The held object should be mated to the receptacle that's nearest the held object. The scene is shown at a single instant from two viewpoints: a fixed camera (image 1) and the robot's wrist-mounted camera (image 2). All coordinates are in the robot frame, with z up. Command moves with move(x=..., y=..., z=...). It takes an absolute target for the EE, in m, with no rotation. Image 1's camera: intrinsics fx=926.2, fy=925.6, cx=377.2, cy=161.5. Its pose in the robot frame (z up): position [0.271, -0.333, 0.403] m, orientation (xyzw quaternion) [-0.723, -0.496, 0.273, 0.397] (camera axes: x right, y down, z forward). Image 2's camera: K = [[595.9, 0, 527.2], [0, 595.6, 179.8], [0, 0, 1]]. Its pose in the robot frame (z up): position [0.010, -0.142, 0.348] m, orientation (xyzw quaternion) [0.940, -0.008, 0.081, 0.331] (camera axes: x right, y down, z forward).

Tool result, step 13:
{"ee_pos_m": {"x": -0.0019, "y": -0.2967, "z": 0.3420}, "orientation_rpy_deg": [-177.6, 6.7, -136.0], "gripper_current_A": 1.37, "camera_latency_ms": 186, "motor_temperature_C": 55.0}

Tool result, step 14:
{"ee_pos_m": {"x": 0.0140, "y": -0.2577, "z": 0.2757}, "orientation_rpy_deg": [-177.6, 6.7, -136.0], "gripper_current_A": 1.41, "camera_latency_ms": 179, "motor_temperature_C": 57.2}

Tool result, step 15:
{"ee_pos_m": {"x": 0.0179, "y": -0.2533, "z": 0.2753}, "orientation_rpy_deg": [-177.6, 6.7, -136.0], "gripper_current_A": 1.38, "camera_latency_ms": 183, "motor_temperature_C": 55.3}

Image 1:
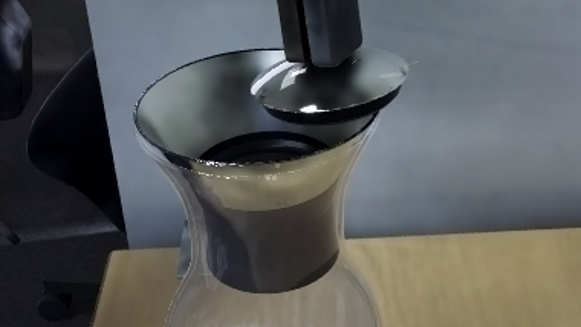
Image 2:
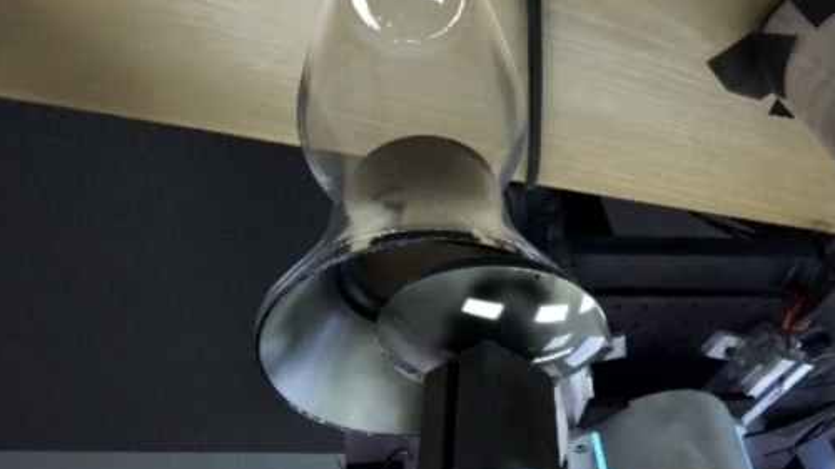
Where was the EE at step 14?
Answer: {"x": 0.0140, "y": -0.2577, "z": 0.2757}

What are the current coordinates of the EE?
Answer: {"x": 0.0179, "y": -0.2533, "z": 0.2753}

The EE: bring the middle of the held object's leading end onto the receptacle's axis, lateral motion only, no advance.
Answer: move(x=0.0015, y=-0.2741, z=0.2753)

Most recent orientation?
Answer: [-177.6, 6.7, -136.0]
